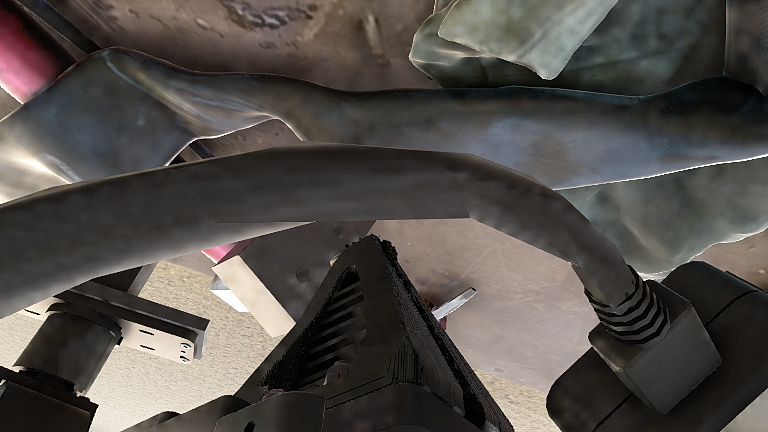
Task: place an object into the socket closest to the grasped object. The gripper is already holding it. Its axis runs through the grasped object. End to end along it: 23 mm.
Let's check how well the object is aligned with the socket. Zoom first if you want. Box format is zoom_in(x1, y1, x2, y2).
zoom_in(270, 240, 370, 340)
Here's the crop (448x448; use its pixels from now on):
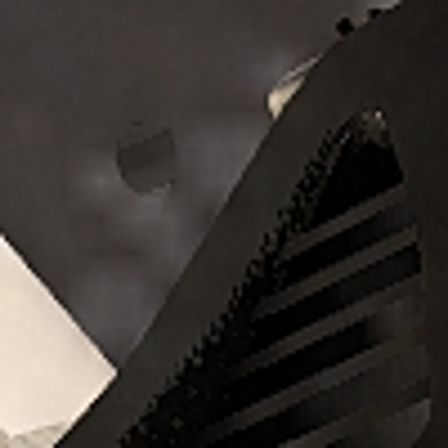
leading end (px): [283, 102]
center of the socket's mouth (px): [149, 157]
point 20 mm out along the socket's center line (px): [295, 98]
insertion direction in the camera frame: [-0.74, 0.33, 0.58]
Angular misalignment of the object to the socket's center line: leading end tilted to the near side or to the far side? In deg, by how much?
far side, 1.5 deg
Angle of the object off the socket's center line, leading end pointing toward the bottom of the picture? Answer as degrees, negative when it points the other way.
-0.5
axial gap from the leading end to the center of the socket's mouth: 20.4 mm
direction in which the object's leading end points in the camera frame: [-0.73, 0.32, 0.60]
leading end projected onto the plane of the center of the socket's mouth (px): [133, 163]
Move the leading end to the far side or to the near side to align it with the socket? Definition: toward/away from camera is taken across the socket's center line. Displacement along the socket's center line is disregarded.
far side
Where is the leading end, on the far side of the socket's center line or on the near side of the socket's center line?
near side
